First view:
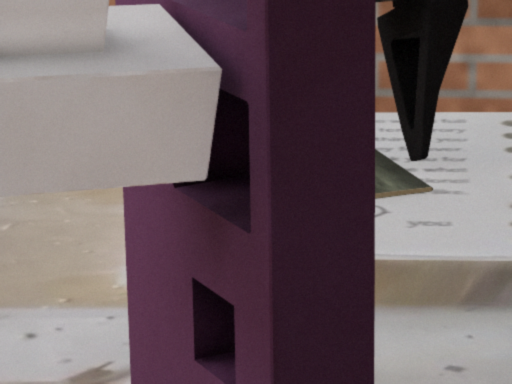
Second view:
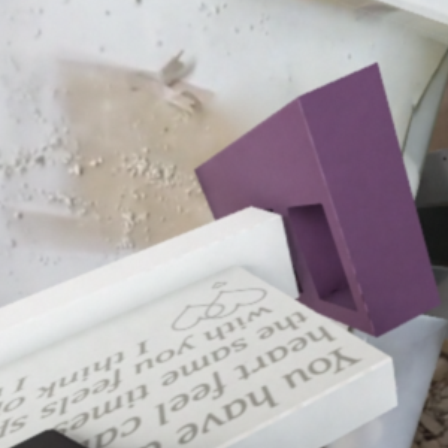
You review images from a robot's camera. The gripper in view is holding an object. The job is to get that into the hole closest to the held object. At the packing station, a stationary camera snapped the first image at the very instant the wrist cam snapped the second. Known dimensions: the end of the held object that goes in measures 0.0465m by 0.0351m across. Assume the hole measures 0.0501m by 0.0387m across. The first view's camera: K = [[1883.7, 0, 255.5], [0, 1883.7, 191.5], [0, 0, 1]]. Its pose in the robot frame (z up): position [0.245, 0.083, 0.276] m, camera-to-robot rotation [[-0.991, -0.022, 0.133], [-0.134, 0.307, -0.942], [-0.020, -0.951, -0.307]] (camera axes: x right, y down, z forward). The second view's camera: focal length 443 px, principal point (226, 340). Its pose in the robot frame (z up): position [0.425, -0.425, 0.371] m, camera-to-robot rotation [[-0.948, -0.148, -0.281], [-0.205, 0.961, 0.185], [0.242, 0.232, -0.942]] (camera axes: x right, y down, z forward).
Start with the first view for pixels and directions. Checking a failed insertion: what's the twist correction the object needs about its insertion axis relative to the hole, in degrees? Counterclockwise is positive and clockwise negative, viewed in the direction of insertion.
11°
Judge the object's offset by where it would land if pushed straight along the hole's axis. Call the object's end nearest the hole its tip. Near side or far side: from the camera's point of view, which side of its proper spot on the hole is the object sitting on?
Near side
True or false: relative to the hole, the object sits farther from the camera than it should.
False
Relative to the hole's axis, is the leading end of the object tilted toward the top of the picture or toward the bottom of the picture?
Down
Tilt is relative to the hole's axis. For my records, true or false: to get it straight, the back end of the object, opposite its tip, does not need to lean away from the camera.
True
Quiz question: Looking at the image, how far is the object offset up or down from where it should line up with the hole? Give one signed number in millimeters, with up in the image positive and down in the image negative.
+17 mm
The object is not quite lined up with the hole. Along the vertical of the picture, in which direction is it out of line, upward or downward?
Upward
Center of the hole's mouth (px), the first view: (209, 146)
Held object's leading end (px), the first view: (183, 90)
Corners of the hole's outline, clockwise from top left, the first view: (169, 63), (248, 102), (250, 234), (173, 187)
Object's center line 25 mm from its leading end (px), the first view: (102, 95)
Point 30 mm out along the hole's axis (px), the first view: (114, 163)
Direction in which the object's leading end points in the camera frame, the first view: [0.90, -0.08, 0.42]
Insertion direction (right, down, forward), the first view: [0.88, -0.16, 0.45]
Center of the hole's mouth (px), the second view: (276, 251)
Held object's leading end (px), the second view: (275, 251)
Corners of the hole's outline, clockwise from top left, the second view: (250, 211), (272, 208), (304, 293), (279, 285)
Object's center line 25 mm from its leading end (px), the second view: (235, 268)
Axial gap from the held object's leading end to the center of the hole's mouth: 6 mm
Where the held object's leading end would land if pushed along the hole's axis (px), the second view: (284, 246)
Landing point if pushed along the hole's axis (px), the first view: (202, 87)
